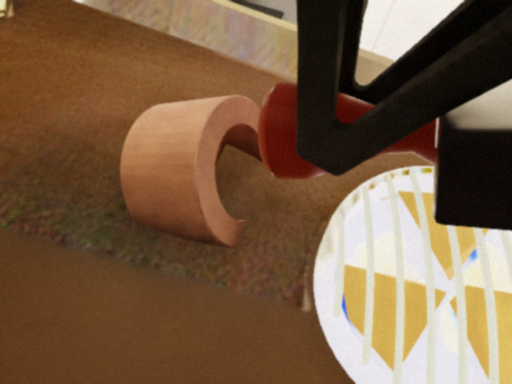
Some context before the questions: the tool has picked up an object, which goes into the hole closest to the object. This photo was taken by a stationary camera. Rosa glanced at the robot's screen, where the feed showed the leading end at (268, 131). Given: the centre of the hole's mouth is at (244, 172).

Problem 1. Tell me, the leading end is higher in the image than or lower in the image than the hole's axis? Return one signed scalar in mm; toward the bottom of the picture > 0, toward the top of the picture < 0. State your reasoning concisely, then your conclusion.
Leading end at (268, 131), hole at (244, 172)
Gap along the axis ≈ 11.4 mm
Pushed straight in, it lands at (240, 133)
Its miss has a component of 39.5 px toward the top of the picture
Scale that way ≈ 2.84 px/mm
Offset = 39.5 / 2.84 = 13.9 mm
Answer: -13.9
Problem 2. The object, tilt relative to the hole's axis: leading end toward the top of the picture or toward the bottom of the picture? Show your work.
Leading end at (268, 131)
50 mm back along its center line: (429, 132)
If it were straight, that would be at (427, 121)
The difference has a component of 10.5 px toward the bottom of the picture
At about 3.58 px/mm, that's 10.5 / 3.58 = 2.9 mm
Its tail end leans asin(2.9 / 50) = 3° that way, so its leading end points toward the top of the picture
Answer: Up
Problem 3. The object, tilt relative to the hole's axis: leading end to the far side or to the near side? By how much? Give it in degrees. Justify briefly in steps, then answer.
If it were straight, the object would be seen about 61° from end-on
It's seen about 69° from end-on
Its tail end leans 69 - 61 = 8° to the far side, so its leading end points to the near side
Answer: 8 degrees to the near side
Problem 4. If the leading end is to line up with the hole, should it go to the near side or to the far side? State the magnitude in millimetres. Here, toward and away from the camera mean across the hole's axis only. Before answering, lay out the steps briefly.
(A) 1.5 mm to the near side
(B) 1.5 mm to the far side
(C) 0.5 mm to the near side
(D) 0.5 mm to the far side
Leading end at (268, 131), hole at (244, 172)
Gap along the axis ≈ 11.4 mm
Pushed straight in, it lands at (240, 133)
Its miss has a component of 2.3 px to the near side
Scale that way ≈ 1.54 px/mm
Offset = 2.3 / 1.54 = 1.5 mm
Answer: B
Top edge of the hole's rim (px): (242, 123)
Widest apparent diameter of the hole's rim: 98 px
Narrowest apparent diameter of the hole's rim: 53 px
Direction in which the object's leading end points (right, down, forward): [-0.92, -0.06, 0.38]
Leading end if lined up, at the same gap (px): (272, 172)
